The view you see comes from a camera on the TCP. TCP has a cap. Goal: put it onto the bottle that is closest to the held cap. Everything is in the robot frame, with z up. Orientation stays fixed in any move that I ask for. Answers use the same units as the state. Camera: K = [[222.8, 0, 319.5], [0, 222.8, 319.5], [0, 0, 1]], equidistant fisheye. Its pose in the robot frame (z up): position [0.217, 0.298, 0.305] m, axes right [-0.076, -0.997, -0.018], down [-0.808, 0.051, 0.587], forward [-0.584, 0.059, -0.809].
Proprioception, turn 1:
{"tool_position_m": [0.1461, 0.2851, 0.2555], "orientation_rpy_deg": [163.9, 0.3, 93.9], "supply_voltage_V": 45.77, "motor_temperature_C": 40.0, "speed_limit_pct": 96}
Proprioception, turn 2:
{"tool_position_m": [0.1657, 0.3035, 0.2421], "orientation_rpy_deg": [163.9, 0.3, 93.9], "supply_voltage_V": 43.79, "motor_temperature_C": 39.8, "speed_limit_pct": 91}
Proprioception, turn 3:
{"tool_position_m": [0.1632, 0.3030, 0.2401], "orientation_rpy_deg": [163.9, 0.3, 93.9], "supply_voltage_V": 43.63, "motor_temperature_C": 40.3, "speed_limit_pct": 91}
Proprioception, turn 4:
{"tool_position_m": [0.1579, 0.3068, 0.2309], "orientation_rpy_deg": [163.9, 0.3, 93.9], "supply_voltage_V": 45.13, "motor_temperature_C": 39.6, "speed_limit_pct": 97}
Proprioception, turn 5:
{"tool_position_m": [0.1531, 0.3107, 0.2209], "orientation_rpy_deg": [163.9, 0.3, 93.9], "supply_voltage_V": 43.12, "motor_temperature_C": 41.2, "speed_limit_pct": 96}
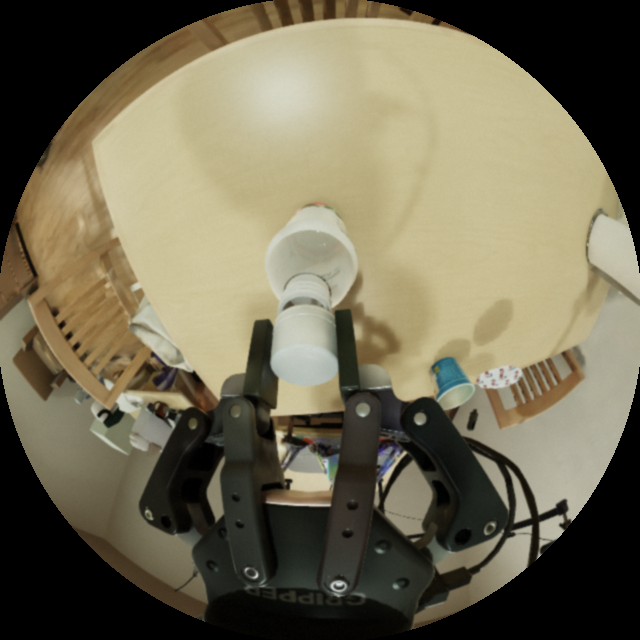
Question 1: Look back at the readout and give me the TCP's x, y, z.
[0.1531, 0.3107, 0.2209]
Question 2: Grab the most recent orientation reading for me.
[163.9, 0.3, 93.9]
